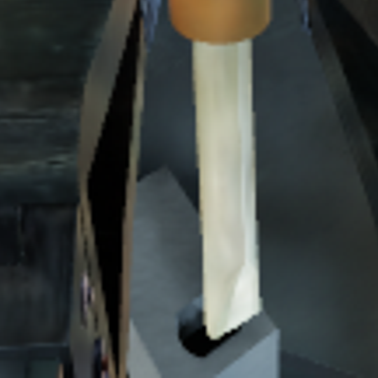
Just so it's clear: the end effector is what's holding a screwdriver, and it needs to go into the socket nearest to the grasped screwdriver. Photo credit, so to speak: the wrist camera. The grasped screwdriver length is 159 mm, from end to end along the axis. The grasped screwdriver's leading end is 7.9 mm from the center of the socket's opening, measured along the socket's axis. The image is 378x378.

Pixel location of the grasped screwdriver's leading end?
(233, 321)

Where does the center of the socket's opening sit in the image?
(208, 320)

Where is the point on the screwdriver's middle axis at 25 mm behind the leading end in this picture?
(229, 228)

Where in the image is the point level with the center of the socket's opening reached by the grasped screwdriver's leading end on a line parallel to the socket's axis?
(233, 341)

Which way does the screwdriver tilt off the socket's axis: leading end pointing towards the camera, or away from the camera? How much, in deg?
11° towards

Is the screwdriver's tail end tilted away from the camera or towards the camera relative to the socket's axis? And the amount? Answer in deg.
11° away

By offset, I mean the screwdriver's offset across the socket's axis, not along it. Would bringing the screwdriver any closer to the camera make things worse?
Yes

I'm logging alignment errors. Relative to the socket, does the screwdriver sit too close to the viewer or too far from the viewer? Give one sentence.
It sits too close to the viewer.

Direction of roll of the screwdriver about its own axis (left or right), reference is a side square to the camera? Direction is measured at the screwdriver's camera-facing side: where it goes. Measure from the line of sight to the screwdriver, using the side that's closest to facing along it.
right
